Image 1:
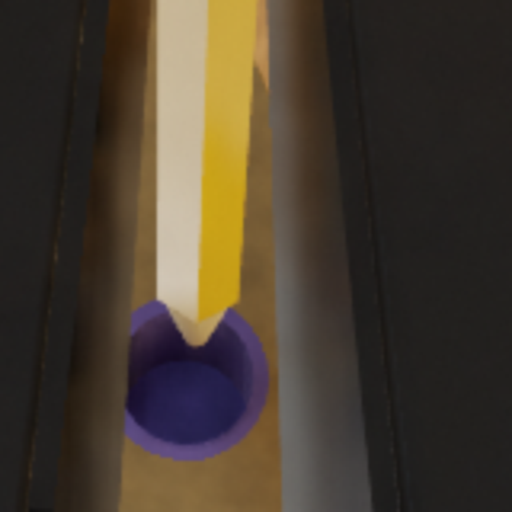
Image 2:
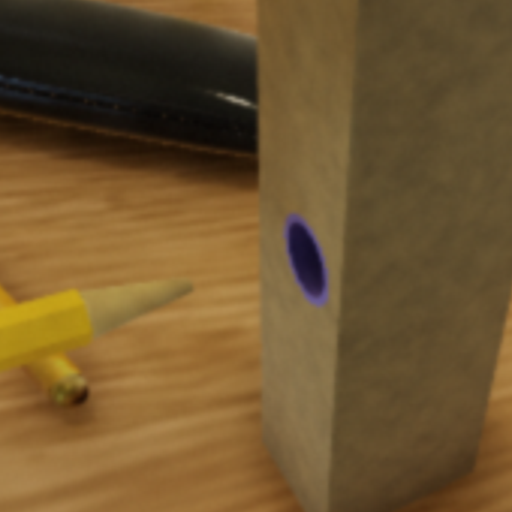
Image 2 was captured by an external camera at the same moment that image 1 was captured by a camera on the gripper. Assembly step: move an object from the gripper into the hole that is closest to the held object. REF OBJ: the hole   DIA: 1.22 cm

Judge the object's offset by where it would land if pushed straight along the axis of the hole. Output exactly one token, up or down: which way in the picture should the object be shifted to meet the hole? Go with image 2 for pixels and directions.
down

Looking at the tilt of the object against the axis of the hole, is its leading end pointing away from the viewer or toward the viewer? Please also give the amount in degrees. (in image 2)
away, 1°

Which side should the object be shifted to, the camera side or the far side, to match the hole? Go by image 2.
The far side, 1.9 mm.

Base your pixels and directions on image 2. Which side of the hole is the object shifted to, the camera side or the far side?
The camera side, 1.9 mm.
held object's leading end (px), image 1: x=196, y=334
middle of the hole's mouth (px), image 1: x=185, y=376
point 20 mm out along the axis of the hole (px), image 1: x=187, y=298
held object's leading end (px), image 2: x=190, y=284
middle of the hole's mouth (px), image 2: x=305, y=260
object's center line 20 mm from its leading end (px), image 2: x=40, y=328
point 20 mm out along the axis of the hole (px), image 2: x=177, y=300
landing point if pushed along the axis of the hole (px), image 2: x=306, y=248
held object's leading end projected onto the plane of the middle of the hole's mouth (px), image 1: x=194, y=402
